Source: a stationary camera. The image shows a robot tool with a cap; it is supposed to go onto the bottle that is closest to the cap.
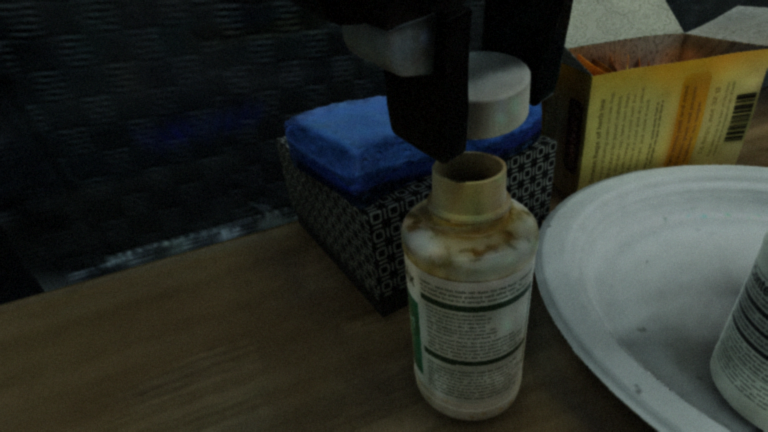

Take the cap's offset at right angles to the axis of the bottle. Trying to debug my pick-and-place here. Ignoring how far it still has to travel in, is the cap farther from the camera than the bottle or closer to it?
Farther
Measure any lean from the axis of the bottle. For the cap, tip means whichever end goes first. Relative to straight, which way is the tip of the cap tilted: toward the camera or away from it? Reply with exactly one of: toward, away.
away
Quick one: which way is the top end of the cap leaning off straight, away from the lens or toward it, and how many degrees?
Toward the lens, 13°
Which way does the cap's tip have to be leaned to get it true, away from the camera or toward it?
Toward
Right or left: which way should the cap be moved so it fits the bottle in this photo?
left
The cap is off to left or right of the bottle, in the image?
Right
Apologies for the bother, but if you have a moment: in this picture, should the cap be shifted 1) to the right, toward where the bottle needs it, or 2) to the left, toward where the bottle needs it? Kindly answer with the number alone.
2
